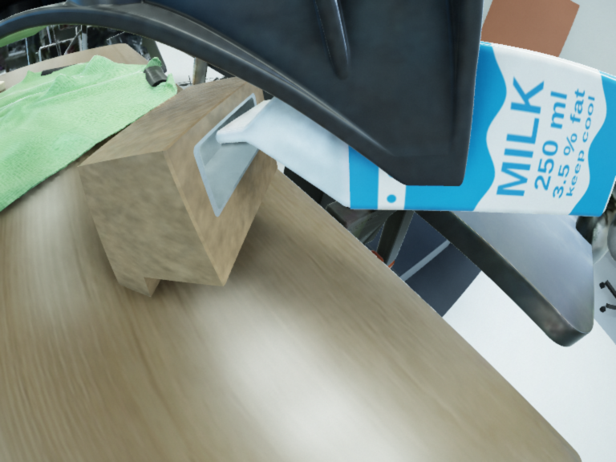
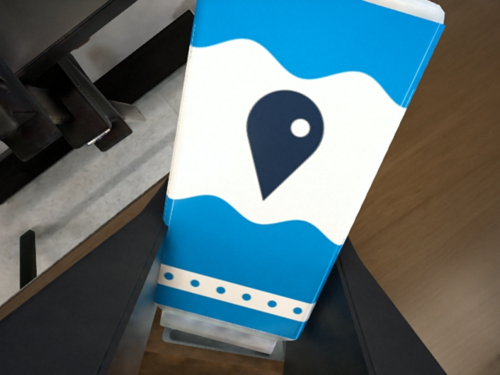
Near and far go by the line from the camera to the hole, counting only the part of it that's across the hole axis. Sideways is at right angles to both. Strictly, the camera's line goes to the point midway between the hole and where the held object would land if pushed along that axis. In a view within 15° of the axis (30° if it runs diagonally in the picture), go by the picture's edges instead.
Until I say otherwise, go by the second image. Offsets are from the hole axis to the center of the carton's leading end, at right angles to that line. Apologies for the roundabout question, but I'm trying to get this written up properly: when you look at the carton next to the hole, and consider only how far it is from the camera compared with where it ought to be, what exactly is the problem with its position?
It's too close to the camera
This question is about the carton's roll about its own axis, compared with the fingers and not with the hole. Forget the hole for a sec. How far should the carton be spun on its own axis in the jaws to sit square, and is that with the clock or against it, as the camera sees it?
6 degrees against the clock
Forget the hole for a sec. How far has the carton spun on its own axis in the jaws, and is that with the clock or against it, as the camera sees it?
6 degrees with the clock
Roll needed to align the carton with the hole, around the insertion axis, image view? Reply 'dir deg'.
ccw 7
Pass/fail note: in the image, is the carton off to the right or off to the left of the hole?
Off to the left
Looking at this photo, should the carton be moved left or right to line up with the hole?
It should be moved right.
